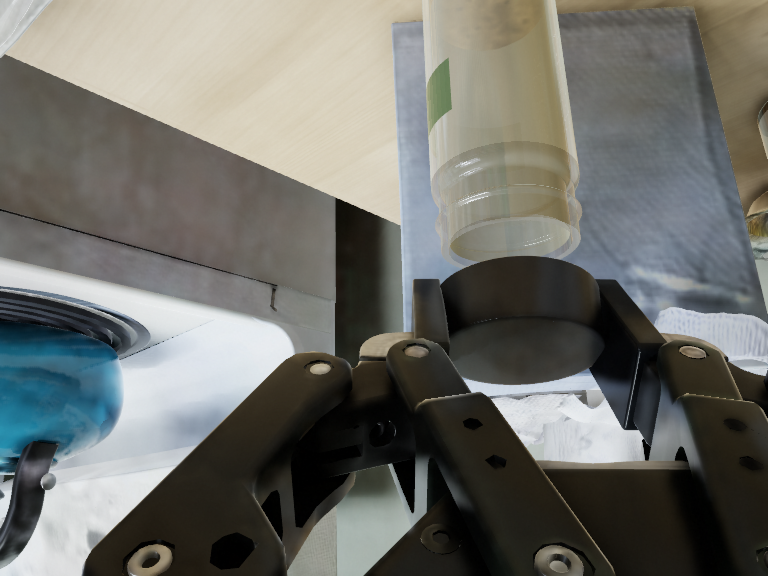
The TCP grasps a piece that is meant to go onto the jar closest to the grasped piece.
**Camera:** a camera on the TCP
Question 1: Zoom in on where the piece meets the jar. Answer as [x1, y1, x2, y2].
[350, 160, 650, 460]
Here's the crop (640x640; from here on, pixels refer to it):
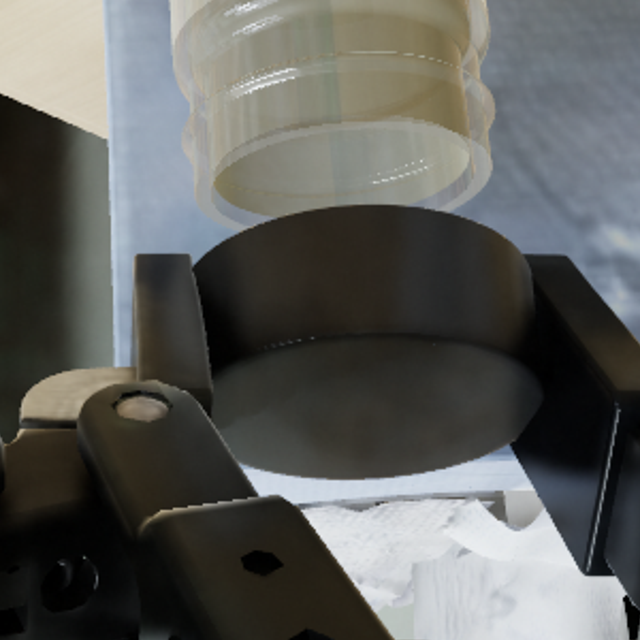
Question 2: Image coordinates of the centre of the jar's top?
(340, 186)
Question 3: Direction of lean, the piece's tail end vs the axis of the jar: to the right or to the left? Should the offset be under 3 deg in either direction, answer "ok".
ok
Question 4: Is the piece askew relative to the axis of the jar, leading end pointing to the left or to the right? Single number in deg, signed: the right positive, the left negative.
+1
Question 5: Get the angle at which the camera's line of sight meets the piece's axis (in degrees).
61
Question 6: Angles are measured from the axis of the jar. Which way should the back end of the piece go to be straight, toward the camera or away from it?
Away from the camera, by 11°.
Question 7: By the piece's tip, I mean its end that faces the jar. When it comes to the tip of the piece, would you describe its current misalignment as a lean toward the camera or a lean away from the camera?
Away
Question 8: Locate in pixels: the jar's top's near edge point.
(334, 123)
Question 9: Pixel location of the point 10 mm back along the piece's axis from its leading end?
(357, 370)
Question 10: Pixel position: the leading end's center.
(351, 296)
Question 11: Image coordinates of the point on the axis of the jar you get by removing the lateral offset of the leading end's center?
(351, 296)
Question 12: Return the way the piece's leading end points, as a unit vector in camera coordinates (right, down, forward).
[0.04, -0.86, 0.51]
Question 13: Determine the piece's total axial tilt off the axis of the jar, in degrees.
11
